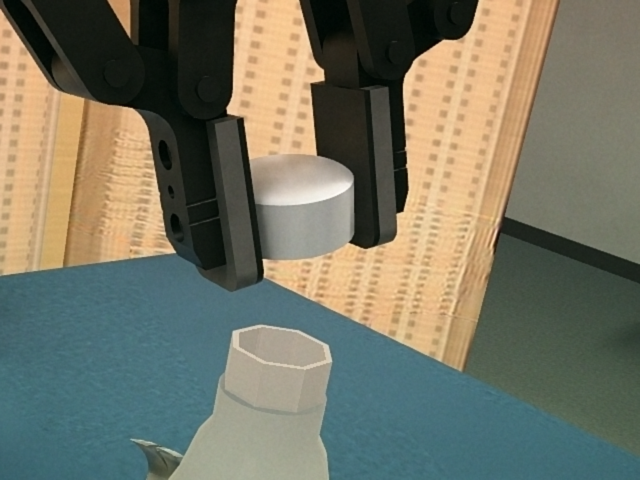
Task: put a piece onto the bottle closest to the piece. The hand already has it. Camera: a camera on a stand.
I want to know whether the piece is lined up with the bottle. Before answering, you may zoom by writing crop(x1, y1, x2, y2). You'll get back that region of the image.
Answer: crop(50, 130, 400, 480)
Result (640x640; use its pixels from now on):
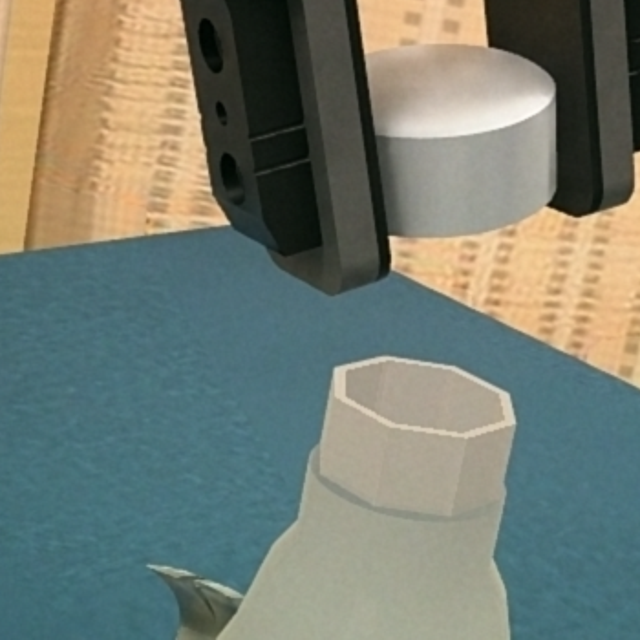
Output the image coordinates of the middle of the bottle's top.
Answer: [424, 395]
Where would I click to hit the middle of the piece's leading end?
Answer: [436, 185]
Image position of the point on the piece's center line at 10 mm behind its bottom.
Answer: [433, 112]
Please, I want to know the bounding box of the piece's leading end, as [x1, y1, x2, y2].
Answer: [317, 138, 556, 238]
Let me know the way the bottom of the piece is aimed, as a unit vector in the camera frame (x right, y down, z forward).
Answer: [0.02, 0.91, 0.42]
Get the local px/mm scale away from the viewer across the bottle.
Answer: 3.0
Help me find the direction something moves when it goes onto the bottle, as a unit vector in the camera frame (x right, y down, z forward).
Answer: [-0.19, 0.94, 0.27]
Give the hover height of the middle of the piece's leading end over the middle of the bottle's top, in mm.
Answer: 26.4 mm
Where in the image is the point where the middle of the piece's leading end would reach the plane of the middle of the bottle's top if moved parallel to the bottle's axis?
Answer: [399, 376]
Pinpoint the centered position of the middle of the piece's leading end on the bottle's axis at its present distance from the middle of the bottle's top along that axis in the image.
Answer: [463, 201]
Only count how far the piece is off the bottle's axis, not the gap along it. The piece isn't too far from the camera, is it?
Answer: Yes, it is.
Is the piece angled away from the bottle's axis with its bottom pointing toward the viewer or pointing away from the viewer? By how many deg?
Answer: Away, 10°
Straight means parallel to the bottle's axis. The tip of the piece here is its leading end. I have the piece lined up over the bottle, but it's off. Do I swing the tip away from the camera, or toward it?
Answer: Toward the camera.
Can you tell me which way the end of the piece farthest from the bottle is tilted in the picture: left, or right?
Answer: Left
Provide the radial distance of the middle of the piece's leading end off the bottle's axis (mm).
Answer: 6.1 mm
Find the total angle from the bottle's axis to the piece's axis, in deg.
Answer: 15°
